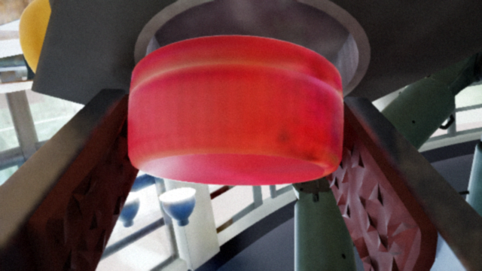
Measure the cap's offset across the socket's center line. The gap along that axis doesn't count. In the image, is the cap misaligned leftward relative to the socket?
Yes

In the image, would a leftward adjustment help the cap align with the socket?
No

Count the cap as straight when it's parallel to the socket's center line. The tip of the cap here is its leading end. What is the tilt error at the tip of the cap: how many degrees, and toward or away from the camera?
7.7° toward the camera
